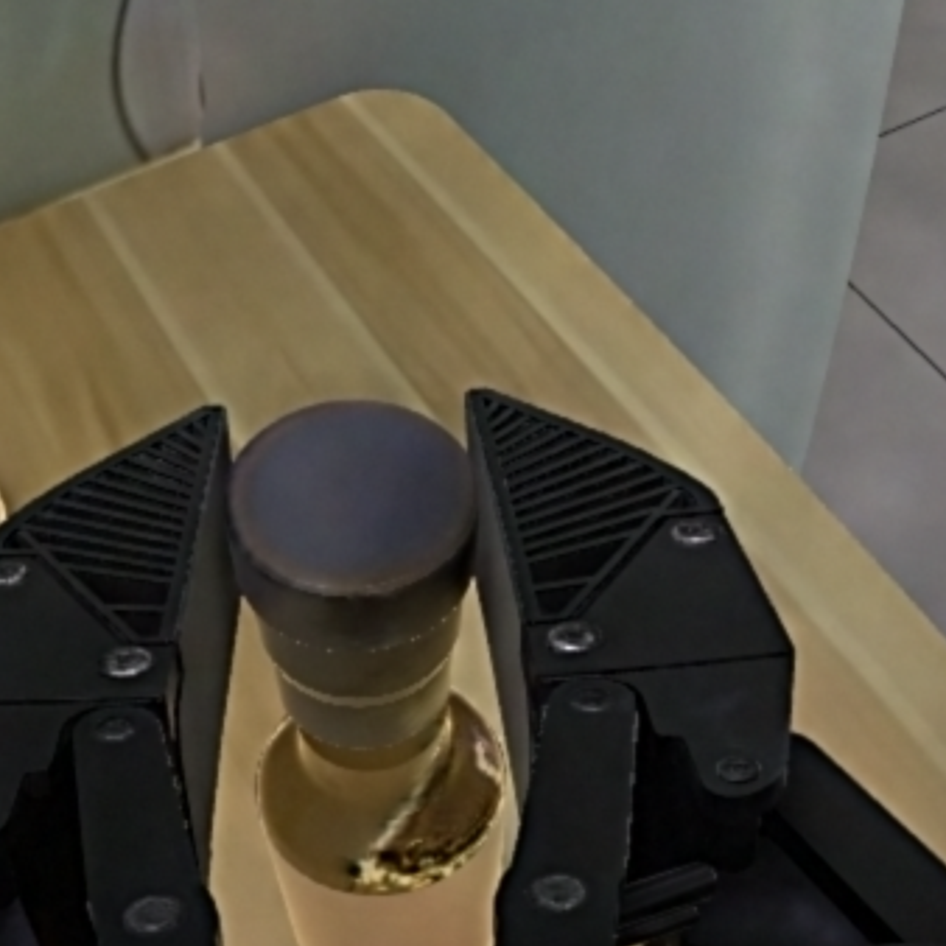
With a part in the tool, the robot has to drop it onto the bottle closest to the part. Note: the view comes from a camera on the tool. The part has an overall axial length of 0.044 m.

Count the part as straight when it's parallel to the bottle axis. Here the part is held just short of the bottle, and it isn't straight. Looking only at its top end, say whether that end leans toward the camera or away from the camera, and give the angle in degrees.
Away from the camera, 2°

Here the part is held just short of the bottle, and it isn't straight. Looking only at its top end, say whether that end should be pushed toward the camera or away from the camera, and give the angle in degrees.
Toward the camera, 2°

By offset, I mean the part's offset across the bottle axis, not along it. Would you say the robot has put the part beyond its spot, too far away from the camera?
No

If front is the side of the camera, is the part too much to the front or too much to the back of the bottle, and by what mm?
Too much to the front, 3.0 mm.

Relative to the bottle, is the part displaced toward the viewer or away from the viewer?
Toward the viewer
